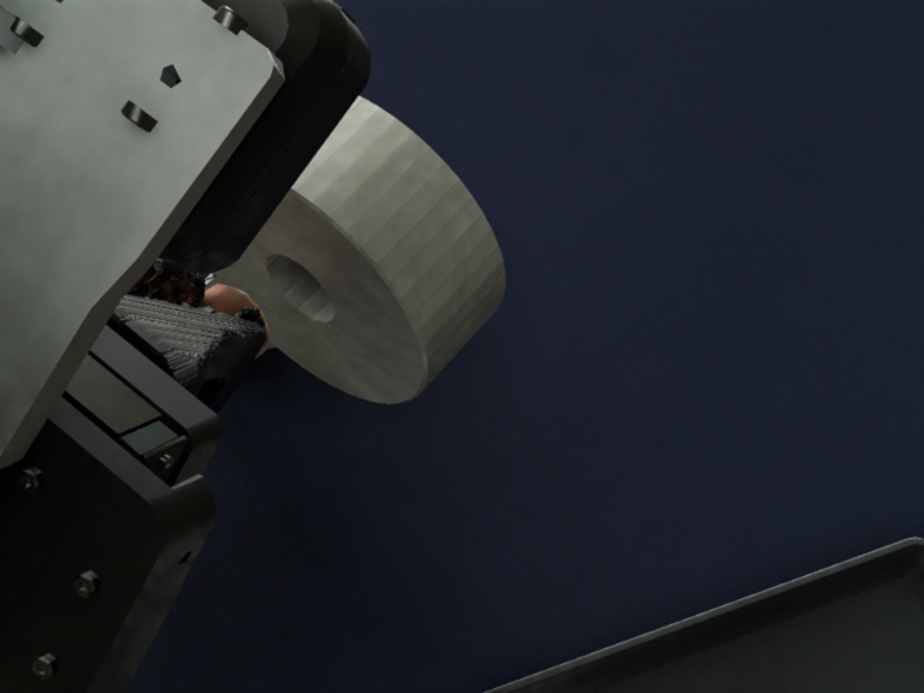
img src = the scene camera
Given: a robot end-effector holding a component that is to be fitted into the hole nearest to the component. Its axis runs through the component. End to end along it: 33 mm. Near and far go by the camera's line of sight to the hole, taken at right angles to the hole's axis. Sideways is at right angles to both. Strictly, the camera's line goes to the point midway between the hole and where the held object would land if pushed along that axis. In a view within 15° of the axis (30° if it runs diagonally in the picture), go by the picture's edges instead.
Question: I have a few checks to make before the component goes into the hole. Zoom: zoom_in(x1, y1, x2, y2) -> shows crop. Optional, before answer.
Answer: zoom_in(140, 180, 360, 400)
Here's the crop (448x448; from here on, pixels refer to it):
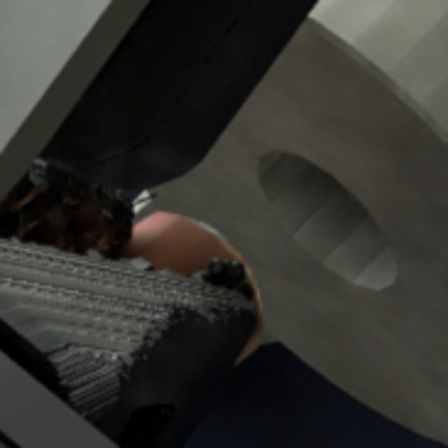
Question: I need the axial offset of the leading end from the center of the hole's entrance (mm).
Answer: 10
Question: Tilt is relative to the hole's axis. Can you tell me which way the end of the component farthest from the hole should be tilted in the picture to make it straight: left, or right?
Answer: Right
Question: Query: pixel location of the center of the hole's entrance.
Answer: x=326, y=220
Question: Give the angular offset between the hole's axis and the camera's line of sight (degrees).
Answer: 66
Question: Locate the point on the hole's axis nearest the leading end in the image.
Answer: x=257, y=290
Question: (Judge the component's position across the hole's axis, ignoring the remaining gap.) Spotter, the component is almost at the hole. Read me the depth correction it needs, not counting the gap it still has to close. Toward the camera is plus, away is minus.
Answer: +4 mm
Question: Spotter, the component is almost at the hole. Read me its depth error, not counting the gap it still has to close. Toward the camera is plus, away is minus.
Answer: -4 mm
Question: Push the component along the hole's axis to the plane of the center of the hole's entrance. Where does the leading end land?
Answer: x=285, y=201
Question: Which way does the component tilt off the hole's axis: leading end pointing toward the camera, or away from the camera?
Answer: away
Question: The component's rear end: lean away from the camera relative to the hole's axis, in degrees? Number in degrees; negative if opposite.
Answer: -9
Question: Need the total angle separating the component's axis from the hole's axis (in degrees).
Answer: 11
